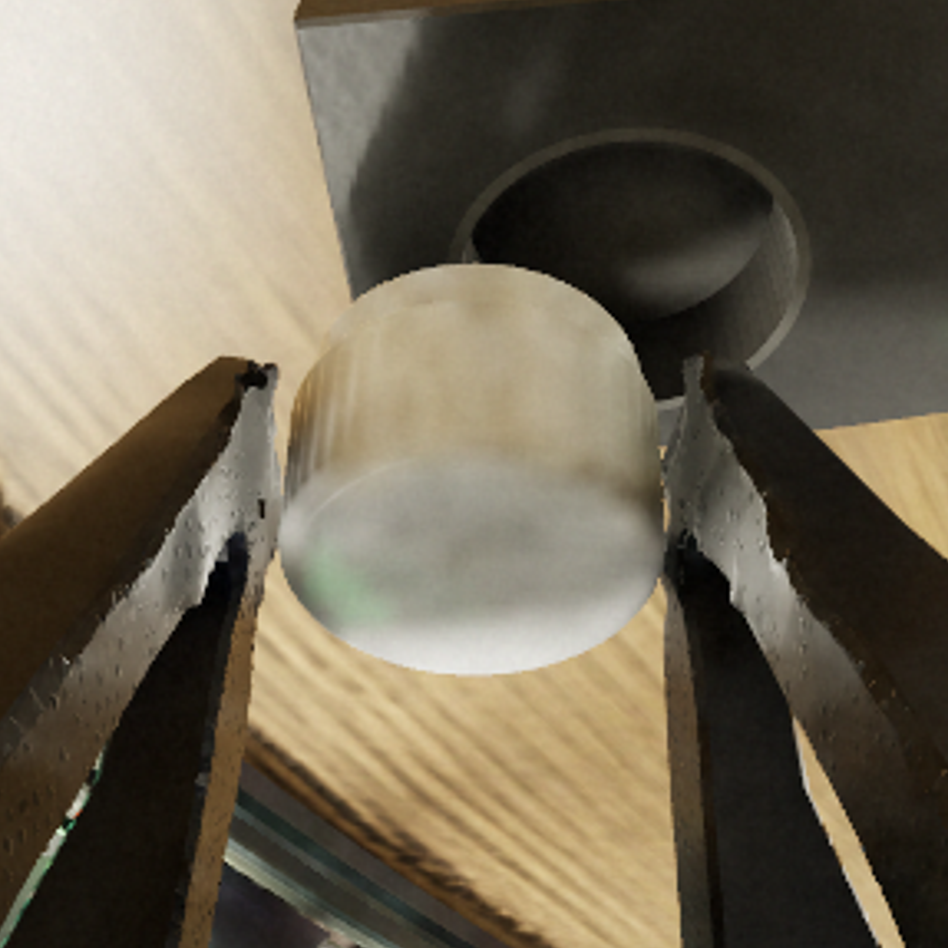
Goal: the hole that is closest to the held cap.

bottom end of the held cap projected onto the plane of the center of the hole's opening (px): (479, 319)
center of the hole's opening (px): (629, 284)
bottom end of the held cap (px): (475, 391)
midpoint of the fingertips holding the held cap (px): (472, 418)
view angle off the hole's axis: 38.6 deg

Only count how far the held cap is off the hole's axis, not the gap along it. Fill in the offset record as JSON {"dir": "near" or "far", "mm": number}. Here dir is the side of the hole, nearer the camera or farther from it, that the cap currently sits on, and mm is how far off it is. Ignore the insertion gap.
{"dir": "far", "mm": 3.6}

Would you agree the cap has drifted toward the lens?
No
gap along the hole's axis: 10.1 mm

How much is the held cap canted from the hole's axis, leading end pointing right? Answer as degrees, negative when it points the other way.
-1.4
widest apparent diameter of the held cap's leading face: 329 px
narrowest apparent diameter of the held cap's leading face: 239 px
